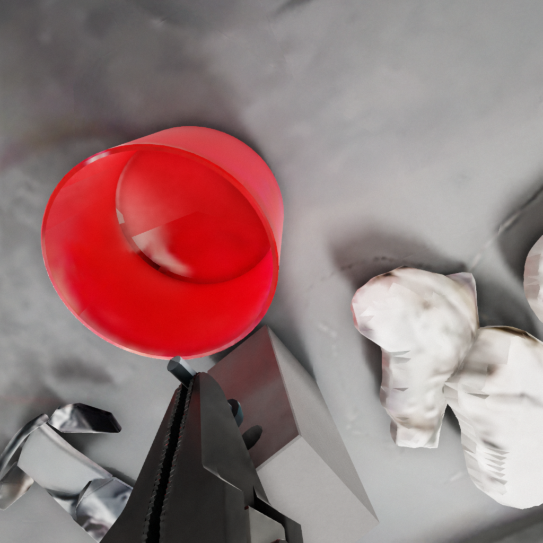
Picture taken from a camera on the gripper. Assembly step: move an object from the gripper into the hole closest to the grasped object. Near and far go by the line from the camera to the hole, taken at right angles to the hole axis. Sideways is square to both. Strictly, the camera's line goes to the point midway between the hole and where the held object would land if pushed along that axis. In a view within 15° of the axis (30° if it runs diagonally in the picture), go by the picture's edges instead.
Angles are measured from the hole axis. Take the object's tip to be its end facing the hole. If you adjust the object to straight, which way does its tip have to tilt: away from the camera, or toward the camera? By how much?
Toward the camera, 11 degrees
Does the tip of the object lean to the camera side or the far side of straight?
It leans to the far side, by 11°.
